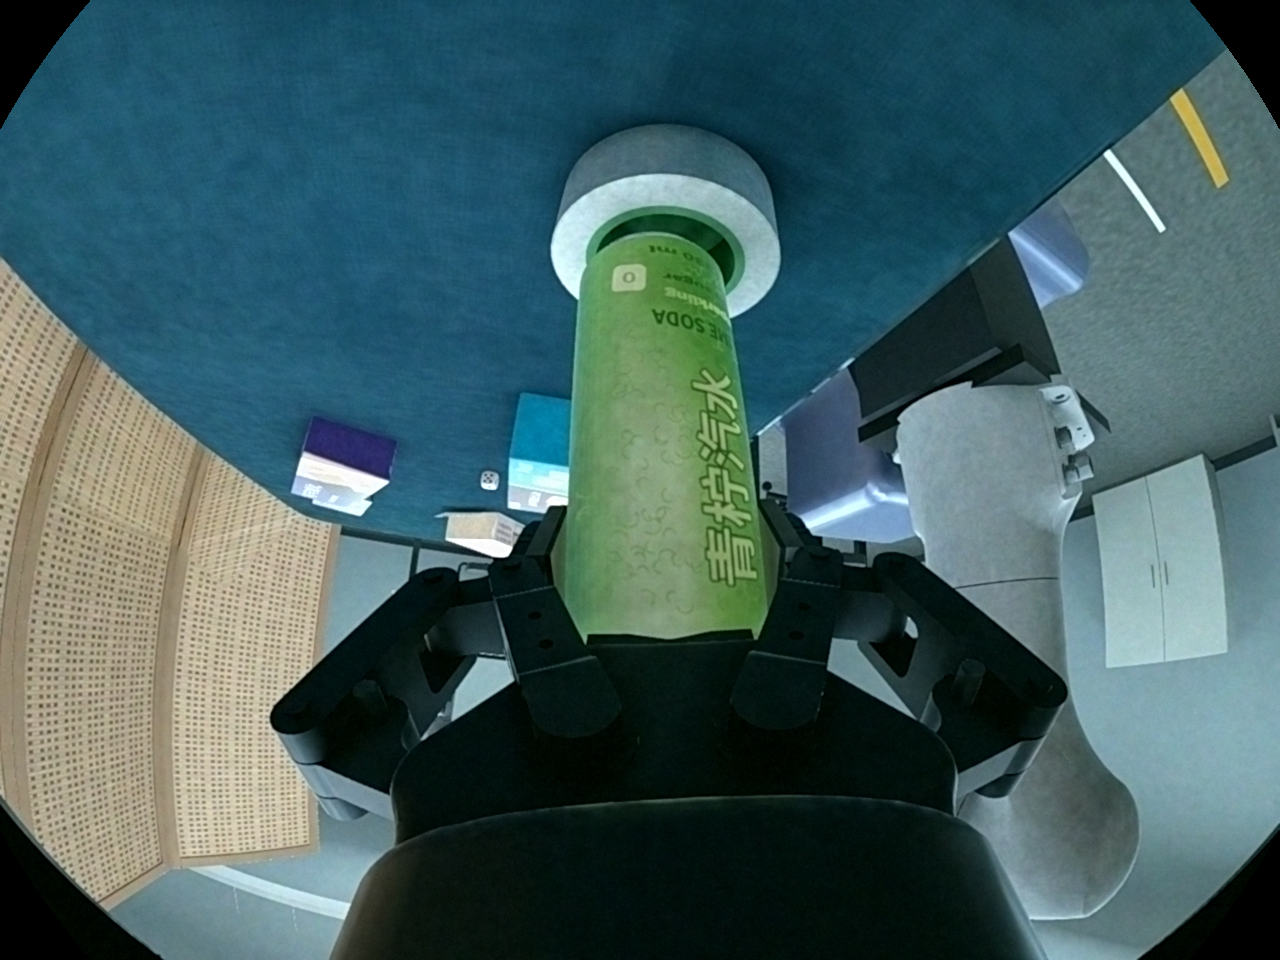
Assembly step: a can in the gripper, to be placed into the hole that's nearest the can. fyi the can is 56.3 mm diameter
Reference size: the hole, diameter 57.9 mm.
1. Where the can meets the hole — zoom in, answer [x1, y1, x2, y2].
[180, 110, 940, 870]
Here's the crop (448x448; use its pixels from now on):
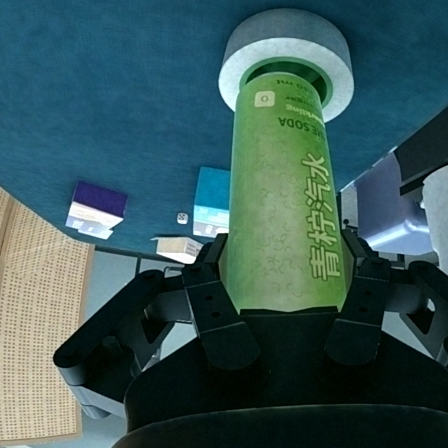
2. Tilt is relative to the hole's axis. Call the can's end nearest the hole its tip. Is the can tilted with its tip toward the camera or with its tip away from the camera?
It's tilted 6° with its tip away from the camera.
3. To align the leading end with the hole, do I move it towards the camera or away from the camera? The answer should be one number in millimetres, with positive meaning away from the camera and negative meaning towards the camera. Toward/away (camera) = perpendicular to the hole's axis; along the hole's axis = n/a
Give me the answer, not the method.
2.0
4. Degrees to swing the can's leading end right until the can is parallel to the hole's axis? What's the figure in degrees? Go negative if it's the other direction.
5
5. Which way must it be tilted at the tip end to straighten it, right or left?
right
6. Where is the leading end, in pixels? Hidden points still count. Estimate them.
(277, 99)
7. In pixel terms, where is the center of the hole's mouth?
(285, 91)
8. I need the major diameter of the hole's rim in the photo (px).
82 px
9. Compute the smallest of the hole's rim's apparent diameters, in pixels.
54 px
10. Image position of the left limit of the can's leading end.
(240, 99)
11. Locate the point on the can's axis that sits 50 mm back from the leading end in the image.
(280, 157)
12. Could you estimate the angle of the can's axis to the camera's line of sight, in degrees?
43°
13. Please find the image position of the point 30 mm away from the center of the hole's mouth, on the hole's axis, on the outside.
(284, 124)
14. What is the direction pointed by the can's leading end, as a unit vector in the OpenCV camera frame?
[-0.02, -0.91, 0.41]
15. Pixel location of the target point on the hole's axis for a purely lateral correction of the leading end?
(285, 101)
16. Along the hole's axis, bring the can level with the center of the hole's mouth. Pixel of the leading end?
(278, 88)
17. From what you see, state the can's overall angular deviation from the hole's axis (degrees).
8°
